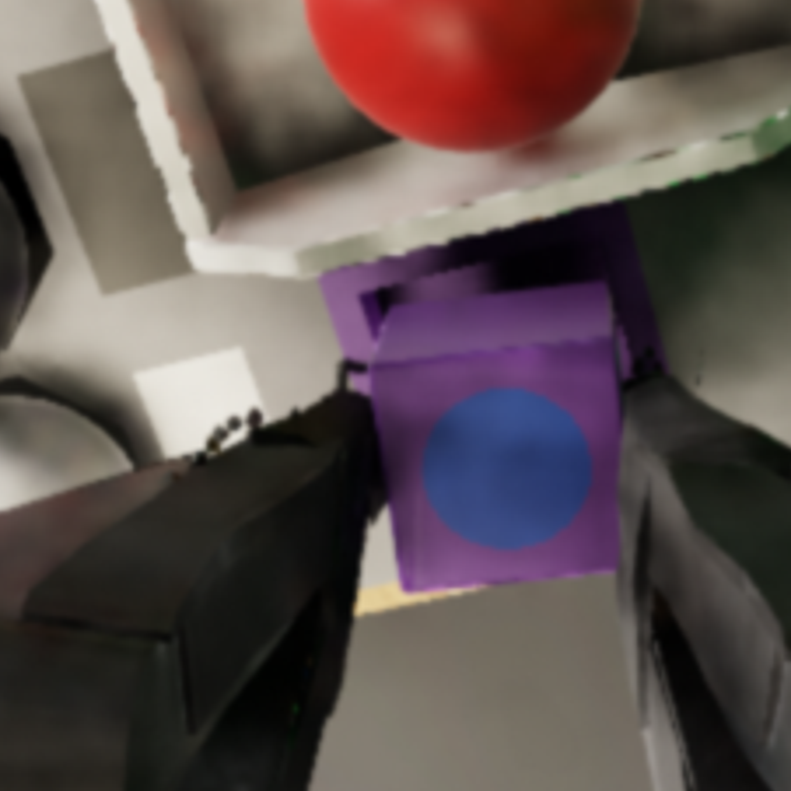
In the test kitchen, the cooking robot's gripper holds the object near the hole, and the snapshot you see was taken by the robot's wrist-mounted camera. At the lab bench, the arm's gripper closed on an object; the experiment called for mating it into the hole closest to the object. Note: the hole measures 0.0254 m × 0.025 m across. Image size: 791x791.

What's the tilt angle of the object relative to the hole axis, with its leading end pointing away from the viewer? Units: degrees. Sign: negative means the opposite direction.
+8.4

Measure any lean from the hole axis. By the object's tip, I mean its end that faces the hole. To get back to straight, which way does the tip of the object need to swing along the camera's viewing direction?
Toward the camera

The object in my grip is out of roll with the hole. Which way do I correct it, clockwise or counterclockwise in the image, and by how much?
Counterclockwise, by 7.3°.

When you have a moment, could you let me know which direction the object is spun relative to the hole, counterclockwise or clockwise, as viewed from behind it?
Clockwise

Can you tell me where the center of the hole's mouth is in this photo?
(508, 374)

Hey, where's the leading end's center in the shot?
(510, 397)

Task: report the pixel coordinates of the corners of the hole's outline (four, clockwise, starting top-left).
(357, 292), (600, 235), (656, 453), (423, 503)

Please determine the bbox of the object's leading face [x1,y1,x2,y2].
[386, 278, 631, 512]

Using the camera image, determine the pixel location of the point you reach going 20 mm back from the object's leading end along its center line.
(507, 462)

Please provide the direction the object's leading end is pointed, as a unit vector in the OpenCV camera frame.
[0.03, -0.25, 0.97]

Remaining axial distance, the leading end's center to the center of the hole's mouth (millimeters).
5.7 mm

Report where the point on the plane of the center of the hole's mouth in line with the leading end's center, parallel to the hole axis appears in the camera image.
(512, 374)

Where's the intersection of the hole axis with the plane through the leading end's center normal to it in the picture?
(507, 397)
